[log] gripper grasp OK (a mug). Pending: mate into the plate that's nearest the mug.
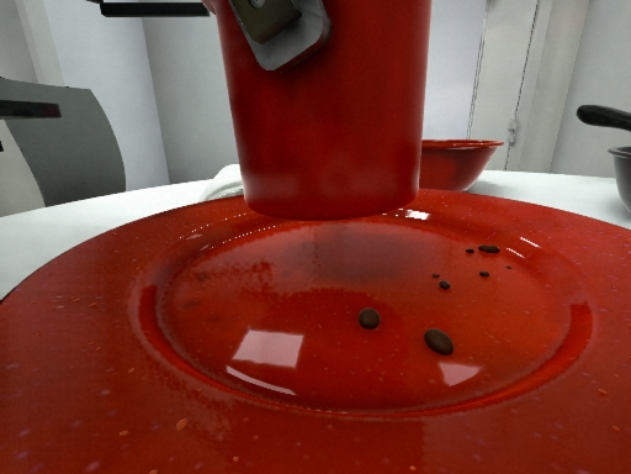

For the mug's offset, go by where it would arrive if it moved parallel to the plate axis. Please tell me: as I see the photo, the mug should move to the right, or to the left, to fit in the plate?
To the right

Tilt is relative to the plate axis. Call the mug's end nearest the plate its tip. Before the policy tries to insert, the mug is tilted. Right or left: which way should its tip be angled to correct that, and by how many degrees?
Left, 3 degrees

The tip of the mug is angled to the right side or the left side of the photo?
It is angled to the right side.

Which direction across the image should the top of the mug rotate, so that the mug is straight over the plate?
Right
